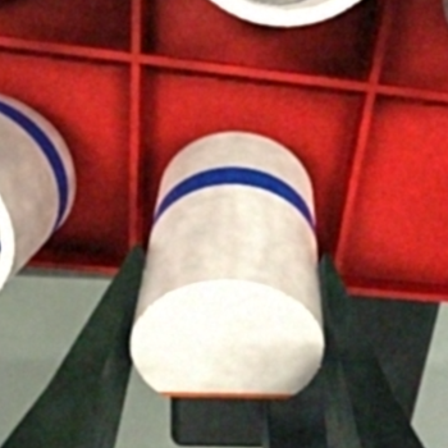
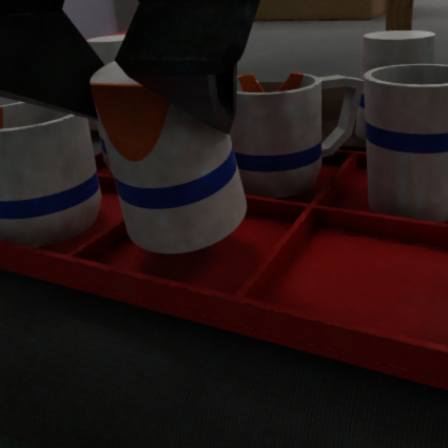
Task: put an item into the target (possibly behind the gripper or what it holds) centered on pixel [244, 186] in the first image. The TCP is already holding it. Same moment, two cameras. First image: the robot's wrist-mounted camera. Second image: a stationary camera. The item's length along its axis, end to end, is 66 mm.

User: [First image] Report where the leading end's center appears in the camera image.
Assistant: (236, 202)

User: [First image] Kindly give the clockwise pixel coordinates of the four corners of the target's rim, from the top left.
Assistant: (139, 62), (368, 91), (330, 286), (135, 269)

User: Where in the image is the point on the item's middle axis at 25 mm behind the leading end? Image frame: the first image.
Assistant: (234, 246)

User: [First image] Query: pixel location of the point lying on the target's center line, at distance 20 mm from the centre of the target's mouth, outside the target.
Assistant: (244, 206)

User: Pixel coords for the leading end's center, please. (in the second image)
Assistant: (187, 213)

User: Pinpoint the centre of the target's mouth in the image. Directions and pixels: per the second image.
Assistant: (197, 229)

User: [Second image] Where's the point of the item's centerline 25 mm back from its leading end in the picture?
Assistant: (174, 164)

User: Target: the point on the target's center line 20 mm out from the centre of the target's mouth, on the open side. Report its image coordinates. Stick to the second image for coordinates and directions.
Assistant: (192, 188)

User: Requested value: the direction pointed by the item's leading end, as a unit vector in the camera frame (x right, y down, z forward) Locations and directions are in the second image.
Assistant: [0.13, 0.84, 0.53]

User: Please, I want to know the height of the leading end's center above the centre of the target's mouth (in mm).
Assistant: 9

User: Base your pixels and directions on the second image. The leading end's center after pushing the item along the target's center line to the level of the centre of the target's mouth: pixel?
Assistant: (189, 232)

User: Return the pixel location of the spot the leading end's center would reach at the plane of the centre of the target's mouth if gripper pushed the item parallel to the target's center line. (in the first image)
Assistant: (237, 193)

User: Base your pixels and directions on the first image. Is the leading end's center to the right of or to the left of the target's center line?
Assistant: left

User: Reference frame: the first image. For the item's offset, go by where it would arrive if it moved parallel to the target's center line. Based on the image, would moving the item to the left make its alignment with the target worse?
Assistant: Yes

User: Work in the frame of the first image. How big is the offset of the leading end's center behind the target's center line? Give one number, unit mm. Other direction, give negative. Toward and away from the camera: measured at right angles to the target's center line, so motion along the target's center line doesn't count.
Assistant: +3

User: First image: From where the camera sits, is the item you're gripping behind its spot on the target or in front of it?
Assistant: Behind

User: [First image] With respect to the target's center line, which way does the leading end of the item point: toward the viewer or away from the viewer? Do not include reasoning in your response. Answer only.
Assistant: toward

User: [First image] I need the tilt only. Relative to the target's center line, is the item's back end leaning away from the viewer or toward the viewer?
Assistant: away
